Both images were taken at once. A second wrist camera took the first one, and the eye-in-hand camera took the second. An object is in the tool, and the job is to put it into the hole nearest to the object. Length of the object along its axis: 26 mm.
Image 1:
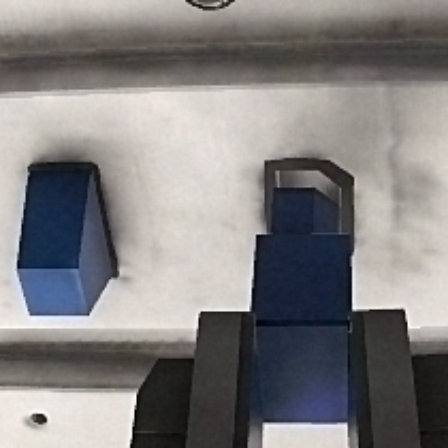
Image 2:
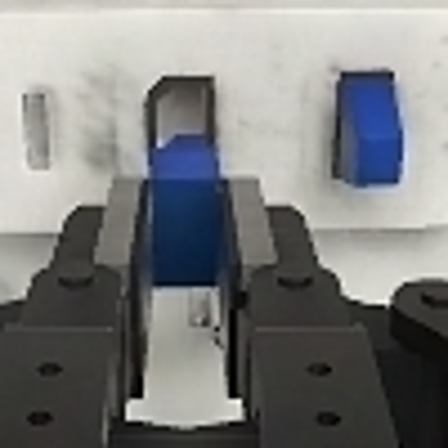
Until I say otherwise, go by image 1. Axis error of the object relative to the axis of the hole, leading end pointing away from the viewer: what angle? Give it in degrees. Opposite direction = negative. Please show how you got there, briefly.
If it were straight, the object would be seen about 41° from end-on
It's seen about 44° from end-on
Its rear end leans 44 - 41 = 3° away from the viewer, so its leading end points toward the viewer
Answer: -3
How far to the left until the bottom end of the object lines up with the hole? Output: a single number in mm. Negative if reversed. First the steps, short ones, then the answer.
Leading end at [307, 233], hole at [309, 218]
Gap along the axis ≈ 9.9 mm
Pushed straight in, it lands at [307, 190]
Its miss has a component of 1.9 px to the left
Scale that way ≈ 6.63 px/mm
Offset = 1.9 / 6.63 = 0.3 mm
Answer: -0.3
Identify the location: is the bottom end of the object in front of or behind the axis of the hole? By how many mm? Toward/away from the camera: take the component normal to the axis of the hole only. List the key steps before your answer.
Image 1: leading end at [307, 233], hole at [309, 218]
Image 2: leading end at [181, 176], hole at [180, 129]
Let g be the gap along the axis, d the offset away from image 1's camera, and s the offset to the right in image 1
s ≈ -0.3 mm
In image 1 it looks 2.2 mm out along the axis: 0.64 g + 0.77 d = 2.2
In image 2 it looks 9.0 mm out along the axis: 0.41 g - 0.91 d - 0.06 s = 9.0
Solving: g = 9.9 mm, d = -5.4 mm
Answer: 5.4 mm in front
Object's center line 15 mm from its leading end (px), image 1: [305, 313]
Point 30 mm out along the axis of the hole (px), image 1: [307, 365]
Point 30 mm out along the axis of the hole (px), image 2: [182, 201]
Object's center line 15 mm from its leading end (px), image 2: [184, 209]
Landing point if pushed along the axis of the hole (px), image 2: [181, 154]
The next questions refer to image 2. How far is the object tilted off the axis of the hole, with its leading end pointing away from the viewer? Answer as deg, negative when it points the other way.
+4
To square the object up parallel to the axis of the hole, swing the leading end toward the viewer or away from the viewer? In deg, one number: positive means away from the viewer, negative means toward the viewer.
-4
